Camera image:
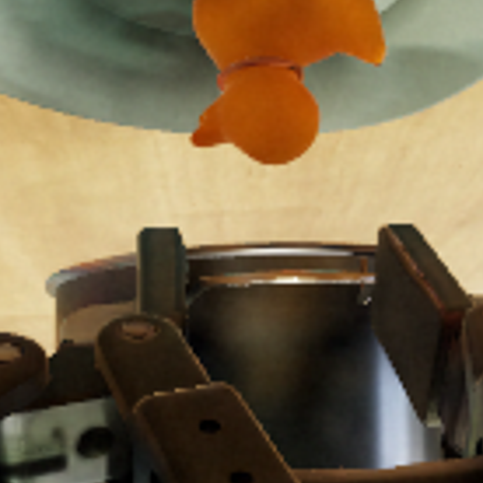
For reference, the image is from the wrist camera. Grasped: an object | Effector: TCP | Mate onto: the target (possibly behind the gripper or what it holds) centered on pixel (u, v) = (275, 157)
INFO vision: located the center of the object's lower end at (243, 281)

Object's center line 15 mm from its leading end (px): (245, 343)
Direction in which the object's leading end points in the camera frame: [-0.02, -0.95, 0.31]
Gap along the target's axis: 28.0 mm
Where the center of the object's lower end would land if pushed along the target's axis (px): (237, 173)
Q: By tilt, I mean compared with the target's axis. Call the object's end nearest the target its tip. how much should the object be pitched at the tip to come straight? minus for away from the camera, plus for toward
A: -4°
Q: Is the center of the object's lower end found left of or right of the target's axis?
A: Left
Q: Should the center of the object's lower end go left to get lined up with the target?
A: No
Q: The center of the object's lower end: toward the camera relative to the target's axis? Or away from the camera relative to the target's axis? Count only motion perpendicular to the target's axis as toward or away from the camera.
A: Away
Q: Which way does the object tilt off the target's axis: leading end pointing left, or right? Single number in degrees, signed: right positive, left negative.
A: 1
